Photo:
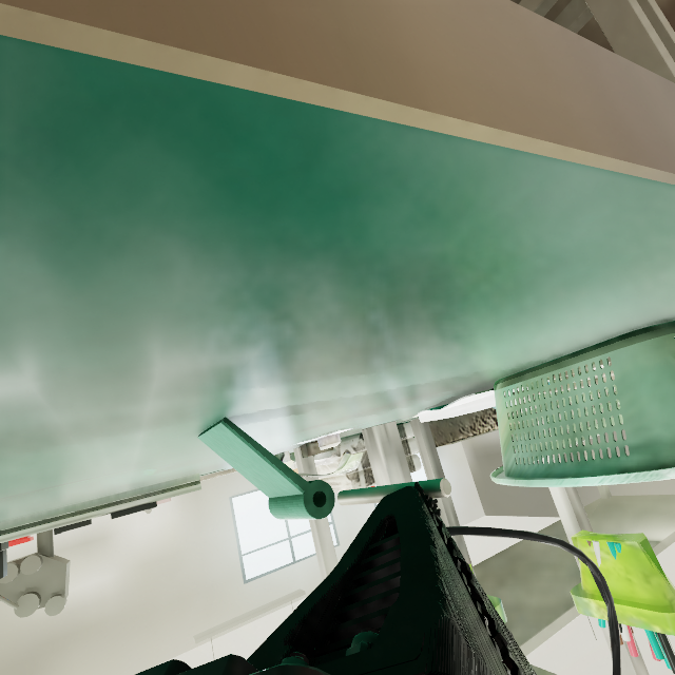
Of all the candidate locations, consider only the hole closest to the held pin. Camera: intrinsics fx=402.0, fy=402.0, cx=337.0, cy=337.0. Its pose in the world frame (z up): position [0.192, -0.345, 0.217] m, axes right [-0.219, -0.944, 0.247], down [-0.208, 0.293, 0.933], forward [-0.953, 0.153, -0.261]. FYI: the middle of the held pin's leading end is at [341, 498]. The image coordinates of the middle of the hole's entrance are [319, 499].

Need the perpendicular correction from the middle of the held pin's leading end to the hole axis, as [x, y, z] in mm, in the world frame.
[3.9, 3.8, -1.6]
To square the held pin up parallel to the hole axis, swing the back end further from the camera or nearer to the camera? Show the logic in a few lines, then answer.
Leading end at [341, 498]
50 mm back along its center line: [435, 488]
If it were straight, that would be at [420, 491]
The difference has a component of 16.3 px further from the camera
At about 2.14 px/mm, that's 16.3 / 2.14 = 7.6 mm
Its back end leans asin(7.6 / 50) = 9° that way, so its leading end points nearer to the camera
Answer: Nearer
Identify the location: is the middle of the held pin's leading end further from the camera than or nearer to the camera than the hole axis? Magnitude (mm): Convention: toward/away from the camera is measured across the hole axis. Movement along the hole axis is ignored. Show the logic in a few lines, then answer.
Leading end at [341, 498], hole at [319, 499]
Gap along the axis ≈ 9.4 mm
Pushed straight in, it lands at [330, 499]
Its miss has a component of 11.0 px further from the camera
Scale that way ≈ 1.93 px/mm
Offset = 11.0 / 1.93 = 5.7 mm
Answer: Further, 5.7 mm
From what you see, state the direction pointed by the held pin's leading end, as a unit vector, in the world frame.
[-0.58, 0.81, -0.02]
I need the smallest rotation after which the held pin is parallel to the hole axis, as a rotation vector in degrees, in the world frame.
[1, 1, 9]
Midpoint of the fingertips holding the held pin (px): [406, 497]
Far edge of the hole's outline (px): [326, 498]
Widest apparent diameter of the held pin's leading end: 15 px
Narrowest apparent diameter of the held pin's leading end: 11 px
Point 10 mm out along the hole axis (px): [331, 498]
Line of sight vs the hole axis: 29°
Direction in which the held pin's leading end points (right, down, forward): [-0.65, 0.34, 0.68]
